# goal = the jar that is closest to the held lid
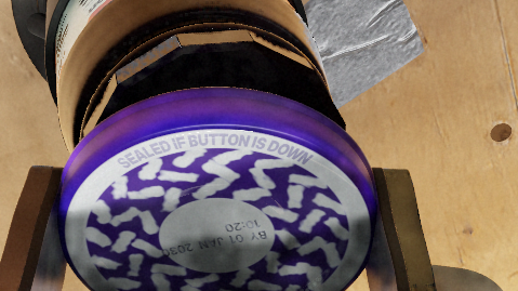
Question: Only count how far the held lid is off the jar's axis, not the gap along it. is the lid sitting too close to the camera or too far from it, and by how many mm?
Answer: too far from the camera, 2.4 mm
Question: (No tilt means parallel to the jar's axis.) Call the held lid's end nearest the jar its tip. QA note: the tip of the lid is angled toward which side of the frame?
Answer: Right
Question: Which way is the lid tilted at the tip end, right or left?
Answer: Right
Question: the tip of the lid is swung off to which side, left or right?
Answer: right
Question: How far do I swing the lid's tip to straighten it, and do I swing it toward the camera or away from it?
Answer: 13°, away from the camera
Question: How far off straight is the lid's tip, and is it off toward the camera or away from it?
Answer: 13°, toward the camera
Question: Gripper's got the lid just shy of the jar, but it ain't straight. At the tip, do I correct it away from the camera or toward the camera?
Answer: Away
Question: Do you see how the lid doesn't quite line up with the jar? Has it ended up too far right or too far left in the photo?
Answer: It's ended up too far left.
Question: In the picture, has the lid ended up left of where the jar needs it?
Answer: Yes
